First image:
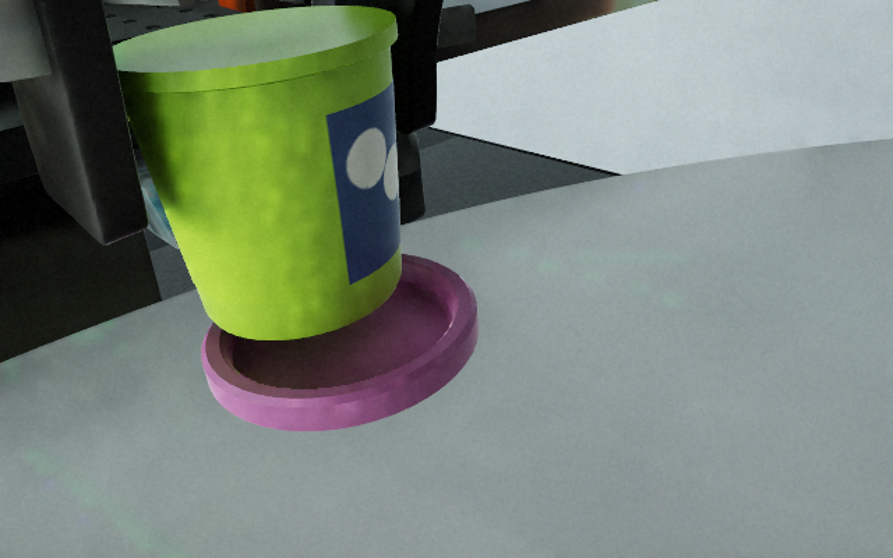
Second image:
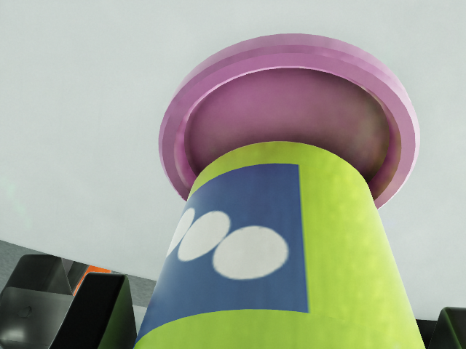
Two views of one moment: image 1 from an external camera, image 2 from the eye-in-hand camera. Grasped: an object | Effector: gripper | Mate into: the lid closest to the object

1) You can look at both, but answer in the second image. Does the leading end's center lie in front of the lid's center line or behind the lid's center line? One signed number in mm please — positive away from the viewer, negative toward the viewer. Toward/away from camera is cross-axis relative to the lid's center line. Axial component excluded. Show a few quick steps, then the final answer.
The second image: leading end at (277, 205), lid at (283, 162)
The first image: leading end at (306, 288), lid at (340, 314)
Let g be the gap along the axis, d the offset away from the second image's camera, and s the offset to the right in the second image
s ≈ -0.6 mm
In the second image it looks 9.0 mm out along the axis: 0.65 g + 0.76 d = 9.0
In the first image it looks 6.0 mm out along the axis: 0.87 g + 0.41 d - 0.27 s = 6.0
Solving: g = 1.9 mm, d = 10.2 mm
Answer: 10.2
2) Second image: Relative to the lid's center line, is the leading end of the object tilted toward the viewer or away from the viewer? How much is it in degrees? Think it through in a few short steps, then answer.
If it were straight, the object would be seen about 46° from end-on
It's seen about 47° from end-on
Its back end leans 47 - 46 = 1° away from the viewer, so its leading end points toward the viewer
Answer: Toward, 1°
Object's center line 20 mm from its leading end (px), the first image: (286, 187)
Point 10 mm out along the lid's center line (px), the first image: (331, 264)
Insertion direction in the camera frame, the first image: [0.09, 0.88, 0.47]
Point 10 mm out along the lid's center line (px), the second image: (281, 198)
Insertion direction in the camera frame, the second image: [0.12, -0.67, 0.73]
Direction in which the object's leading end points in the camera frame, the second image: [0.12, -0.67, 0.73]
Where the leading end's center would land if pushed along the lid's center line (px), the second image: (278, 199)
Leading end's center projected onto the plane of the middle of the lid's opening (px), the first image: (307, 296)
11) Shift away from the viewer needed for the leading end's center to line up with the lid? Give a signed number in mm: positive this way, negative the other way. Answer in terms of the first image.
-9.2
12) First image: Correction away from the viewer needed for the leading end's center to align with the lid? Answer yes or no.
No
